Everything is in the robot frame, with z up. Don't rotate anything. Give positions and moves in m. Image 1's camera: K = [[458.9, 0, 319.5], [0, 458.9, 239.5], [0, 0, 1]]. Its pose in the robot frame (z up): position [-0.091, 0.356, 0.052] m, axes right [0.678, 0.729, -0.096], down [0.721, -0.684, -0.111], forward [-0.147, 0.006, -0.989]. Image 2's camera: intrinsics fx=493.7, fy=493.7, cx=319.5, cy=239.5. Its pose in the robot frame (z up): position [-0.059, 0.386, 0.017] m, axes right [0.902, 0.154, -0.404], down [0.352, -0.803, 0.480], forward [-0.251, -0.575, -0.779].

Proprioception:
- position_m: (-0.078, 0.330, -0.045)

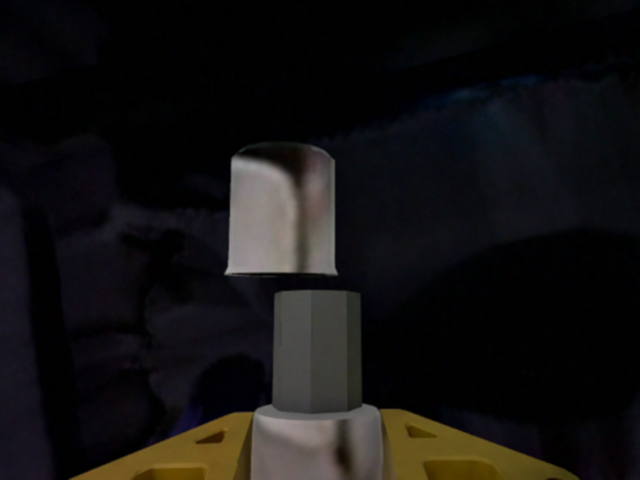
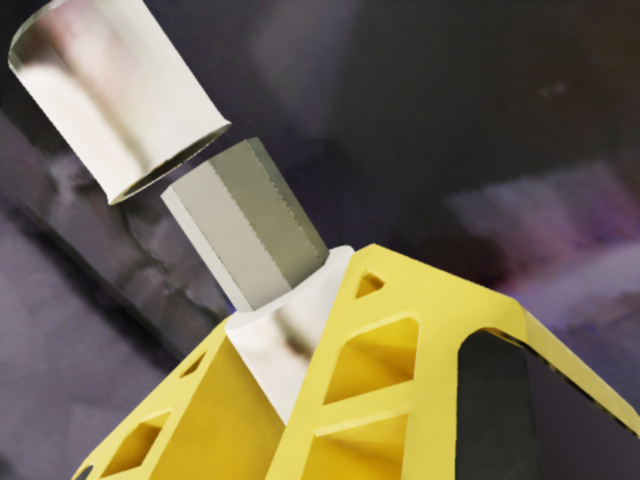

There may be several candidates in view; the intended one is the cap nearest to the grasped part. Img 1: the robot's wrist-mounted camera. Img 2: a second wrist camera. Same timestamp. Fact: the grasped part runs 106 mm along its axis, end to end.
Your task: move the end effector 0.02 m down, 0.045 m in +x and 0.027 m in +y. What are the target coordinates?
(-0.033, 0.357, -0.065)
